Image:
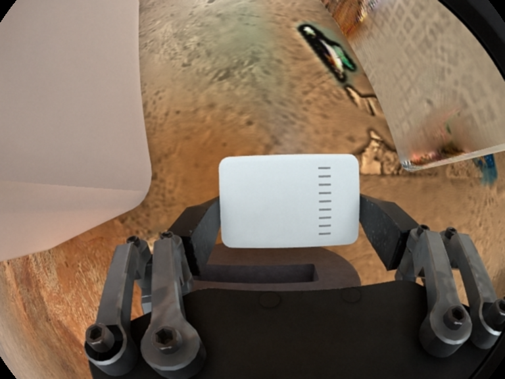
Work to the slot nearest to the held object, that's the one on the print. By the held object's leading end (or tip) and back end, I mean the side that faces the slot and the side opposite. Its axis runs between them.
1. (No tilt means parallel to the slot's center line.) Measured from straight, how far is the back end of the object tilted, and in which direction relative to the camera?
4°, away from the camera
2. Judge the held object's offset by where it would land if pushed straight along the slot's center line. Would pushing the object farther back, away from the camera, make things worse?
Yes
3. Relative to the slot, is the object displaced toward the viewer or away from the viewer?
Away from the viewer
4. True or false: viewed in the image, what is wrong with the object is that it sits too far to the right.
True
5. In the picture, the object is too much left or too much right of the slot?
Too much right
